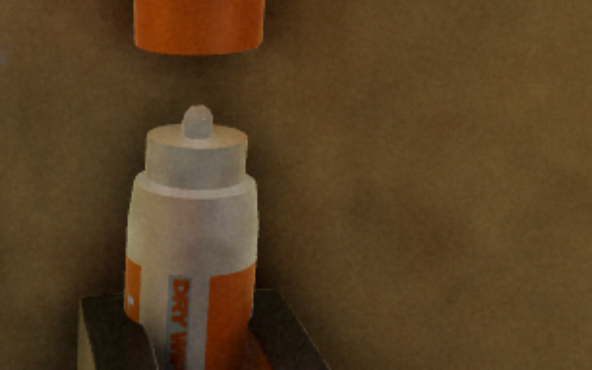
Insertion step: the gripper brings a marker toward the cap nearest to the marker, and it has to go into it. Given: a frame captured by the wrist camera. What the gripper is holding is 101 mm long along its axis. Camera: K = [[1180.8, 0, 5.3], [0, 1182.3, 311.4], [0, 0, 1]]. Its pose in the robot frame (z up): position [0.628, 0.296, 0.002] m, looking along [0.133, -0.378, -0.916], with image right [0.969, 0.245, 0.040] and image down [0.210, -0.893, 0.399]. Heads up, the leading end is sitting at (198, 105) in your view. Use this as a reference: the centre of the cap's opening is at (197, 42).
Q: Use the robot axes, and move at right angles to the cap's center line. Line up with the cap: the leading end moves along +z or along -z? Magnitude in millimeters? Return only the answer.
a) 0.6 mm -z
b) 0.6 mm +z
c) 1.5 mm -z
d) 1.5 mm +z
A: d
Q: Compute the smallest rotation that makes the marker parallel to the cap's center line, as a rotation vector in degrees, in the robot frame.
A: [0, 0, 2]
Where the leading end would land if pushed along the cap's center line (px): (200, 39)
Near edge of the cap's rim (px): (197, 54)
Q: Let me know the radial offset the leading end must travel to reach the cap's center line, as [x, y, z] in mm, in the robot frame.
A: [-0.6, -0.2, 1.5]
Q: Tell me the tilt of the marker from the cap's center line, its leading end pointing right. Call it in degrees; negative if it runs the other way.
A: 2
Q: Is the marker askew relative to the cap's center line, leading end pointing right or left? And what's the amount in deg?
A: Right, 2 deg
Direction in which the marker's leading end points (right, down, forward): [-0.01, -0.92, -0.40]
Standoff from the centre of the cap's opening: 8.3 mm
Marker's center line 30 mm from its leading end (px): (186, 322)
